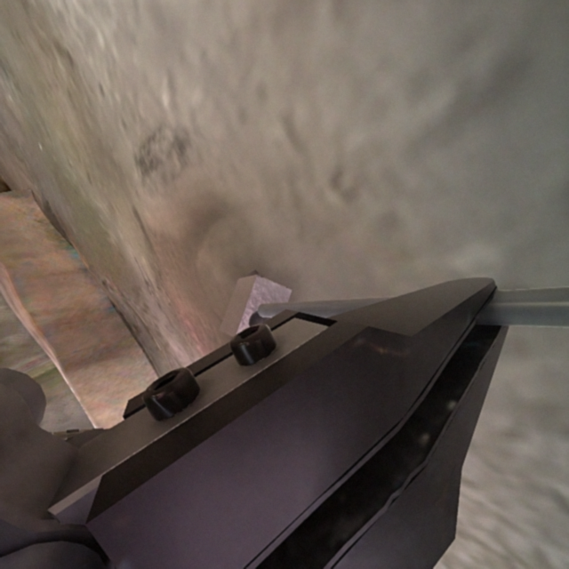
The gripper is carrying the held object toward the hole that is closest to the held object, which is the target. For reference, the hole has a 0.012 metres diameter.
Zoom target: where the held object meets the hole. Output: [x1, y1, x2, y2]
[210, 270, 310, 370]
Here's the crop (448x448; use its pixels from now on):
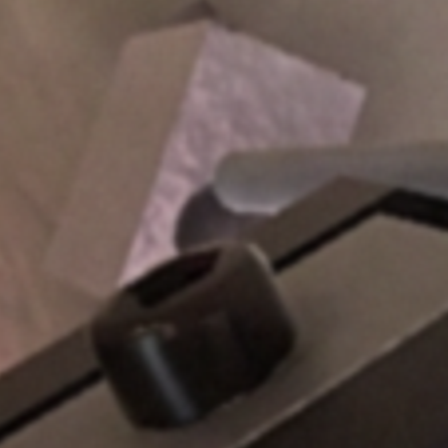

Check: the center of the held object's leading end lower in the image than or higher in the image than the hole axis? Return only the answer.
higher

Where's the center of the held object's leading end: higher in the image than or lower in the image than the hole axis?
higher

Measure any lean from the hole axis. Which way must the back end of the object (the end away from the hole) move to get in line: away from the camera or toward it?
Toward it

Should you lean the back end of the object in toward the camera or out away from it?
toward

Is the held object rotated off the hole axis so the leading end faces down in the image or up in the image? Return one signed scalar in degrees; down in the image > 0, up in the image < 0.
4

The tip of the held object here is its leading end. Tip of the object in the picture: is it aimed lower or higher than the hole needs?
lower

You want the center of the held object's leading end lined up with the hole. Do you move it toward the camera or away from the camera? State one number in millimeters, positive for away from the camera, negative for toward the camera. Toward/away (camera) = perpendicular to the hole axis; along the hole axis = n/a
5.9

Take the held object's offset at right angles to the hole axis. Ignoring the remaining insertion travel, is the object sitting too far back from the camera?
No.

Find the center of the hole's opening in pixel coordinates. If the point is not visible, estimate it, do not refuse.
[224, 235]

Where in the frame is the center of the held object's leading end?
[234, 180]

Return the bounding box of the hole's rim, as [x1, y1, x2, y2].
[174, 181, 272, 289]

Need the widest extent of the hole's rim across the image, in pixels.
109 px

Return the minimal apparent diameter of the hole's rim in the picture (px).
97 px

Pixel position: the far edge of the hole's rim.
[272, 242]

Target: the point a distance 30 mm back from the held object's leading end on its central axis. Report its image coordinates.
[414, 177]

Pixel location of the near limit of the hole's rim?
[174, 226]

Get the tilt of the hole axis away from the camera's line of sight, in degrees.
21°

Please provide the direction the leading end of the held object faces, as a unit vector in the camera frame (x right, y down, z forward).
[-0.54, 0.09, 0.84]

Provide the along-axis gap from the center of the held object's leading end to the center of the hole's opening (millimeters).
15.1 mm

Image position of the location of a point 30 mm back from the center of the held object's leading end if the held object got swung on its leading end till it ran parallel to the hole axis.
[376, 196]

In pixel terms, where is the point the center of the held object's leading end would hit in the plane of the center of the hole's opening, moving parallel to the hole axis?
[184, 174]
